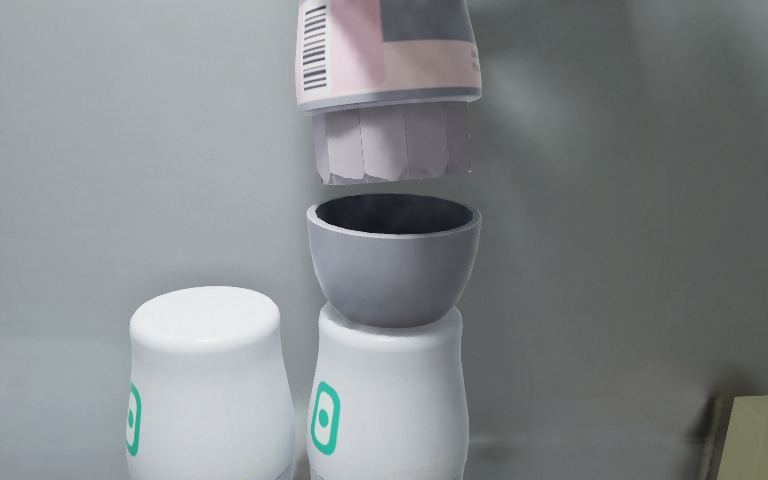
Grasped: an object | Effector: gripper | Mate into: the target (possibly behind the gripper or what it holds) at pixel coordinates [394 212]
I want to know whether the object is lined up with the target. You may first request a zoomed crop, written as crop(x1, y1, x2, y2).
crop(210, 0, 550, 340)
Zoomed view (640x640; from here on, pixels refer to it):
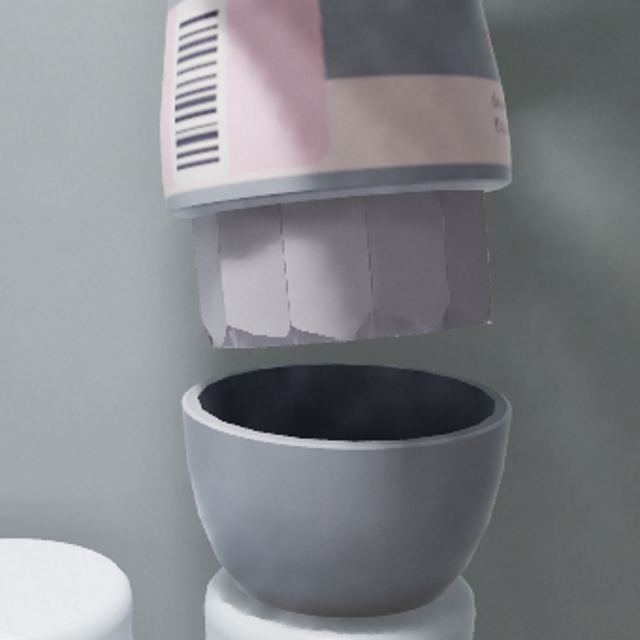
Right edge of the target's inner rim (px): (495, 403)
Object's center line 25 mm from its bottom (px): (336, 176)
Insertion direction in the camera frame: [-0.02, 0.96, 0.29]
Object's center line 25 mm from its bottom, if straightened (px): (354, 175)
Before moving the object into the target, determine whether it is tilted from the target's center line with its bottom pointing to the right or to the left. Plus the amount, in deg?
Right, 6°
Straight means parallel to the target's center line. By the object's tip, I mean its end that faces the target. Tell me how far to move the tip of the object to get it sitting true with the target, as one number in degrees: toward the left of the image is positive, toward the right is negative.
6°
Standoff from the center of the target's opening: 10.8 mm
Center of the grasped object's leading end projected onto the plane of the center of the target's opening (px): (348, 399)
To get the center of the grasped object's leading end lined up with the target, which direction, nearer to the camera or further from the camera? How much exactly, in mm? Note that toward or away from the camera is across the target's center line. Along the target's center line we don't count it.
Nearer, 0.1 mm
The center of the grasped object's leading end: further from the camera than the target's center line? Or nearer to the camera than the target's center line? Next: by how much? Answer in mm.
Further, 0.1 mm
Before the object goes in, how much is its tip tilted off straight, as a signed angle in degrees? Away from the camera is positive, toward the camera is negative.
-10°
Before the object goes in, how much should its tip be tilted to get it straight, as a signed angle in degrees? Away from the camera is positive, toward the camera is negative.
+10°
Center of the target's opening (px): (346, 399)
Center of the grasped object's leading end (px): (350, 334)
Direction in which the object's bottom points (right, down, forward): [0.09, 0.99, 0.13]
